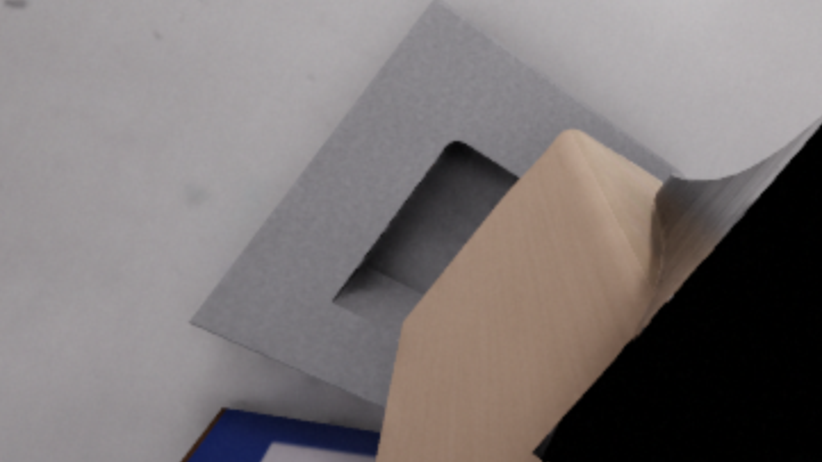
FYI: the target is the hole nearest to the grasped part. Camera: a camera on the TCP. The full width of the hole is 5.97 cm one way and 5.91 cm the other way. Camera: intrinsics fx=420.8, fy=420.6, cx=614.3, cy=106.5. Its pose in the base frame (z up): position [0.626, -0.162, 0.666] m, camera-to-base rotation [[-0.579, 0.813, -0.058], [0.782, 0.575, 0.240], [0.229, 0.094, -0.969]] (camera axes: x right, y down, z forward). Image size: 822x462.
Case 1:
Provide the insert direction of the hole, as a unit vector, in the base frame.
[0.00, 0.00, -1.00]
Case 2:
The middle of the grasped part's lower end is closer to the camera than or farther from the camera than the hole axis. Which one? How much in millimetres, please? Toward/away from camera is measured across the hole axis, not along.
Closer, 11.7 mm
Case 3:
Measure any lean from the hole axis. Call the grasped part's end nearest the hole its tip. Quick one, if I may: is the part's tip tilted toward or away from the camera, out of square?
Toward
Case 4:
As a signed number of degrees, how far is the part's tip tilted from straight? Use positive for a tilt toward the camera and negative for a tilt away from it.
+15°
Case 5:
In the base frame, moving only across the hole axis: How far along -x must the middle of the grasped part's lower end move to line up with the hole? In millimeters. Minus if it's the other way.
-26.4
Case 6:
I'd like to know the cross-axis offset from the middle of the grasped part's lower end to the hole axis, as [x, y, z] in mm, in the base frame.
[26.4, -15.0, 0.0]
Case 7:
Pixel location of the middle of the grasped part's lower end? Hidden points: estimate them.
(583,271)
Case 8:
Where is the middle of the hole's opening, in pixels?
(478,265)
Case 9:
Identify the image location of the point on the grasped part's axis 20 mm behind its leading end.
(606,339)
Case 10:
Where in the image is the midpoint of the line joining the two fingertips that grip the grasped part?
(606,339)
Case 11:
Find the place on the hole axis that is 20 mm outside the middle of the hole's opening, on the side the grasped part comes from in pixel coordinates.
(472,300)
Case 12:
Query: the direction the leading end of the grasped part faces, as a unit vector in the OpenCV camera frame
[-0.30, -0.34, 0.89]
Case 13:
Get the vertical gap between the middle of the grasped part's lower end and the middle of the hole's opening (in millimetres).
35.2 mm
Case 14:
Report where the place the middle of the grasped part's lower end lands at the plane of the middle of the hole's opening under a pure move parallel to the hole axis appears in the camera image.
(566,220)
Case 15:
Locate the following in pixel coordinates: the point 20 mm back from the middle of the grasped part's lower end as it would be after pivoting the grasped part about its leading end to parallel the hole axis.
(599,318)
